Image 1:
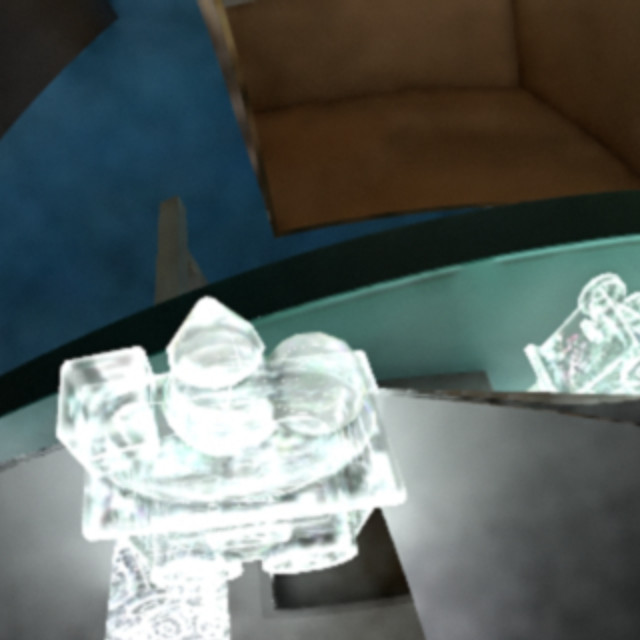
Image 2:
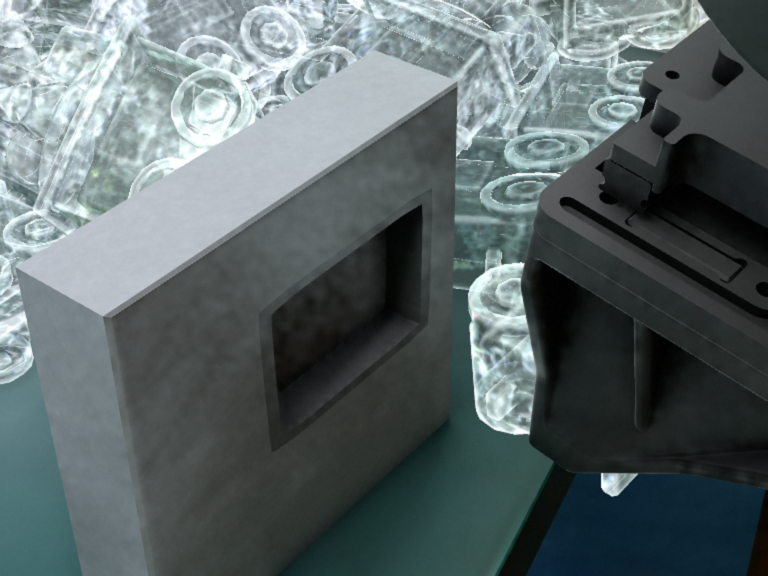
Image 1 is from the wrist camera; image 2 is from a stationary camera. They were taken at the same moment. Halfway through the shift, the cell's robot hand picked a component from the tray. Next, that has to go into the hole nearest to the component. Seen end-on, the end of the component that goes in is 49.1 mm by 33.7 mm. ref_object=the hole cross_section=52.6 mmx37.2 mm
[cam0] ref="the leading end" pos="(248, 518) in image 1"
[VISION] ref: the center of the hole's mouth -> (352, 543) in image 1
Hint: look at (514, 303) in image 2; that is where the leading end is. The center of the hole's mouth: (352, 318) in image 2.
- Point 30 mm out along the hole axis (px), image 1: (365, 505)
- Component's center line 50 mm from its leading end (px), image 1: (223, 422)
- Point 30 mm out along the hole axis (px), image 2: (458, 370)
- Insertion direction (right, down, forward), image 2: [-0.78, -0.37, 0.50]
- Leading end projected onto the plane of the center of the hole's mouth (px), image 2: (431, 265)
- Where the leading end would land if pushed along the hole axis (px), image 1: (255, 546)
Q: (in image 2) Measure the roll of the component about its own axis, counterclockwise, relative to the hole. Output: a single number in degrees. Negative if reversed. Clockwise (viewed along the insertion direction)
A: 2
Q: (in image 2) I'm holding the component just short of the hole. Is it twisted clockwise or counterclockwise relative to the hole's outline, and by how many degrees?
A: Counterclockwise, 2 degrees.
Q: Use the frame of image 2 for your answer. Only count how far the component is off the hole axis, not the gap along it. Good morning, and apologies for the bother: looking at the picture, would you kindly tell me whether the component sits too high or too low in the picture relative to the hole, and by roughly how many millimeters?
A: Too high, by 19.3 mm
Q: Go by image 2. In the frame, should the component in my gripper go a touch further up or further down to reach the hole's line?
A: down
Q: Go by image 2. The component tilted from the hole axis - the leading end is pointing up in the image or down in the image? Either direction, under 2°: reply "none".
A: none
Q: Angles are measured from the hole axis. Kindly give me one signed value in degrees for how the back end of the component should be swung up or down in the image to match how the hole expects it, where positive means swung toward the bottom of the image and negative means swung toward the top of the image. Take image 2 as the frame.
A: +2°
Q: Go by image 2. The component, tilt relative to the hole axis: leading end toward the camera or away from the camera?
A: Away
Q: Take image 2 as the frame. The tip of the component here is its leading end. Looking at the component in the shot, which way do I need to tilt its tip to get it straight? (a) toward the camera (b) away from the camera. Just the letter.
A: a
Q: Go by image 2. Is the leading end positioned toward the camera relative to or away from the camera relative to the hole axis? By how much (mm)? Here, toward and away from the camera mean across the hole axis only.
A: Away, 23.2 mm
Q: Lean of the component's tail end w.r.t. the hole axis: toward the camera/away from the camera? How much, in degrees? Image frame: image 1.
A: Toward, 3°
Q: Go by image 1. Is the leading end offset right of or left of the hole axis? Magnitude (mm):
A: Left, 30.0 mm
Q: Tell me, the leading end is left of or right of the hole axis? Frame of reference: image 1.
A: Left
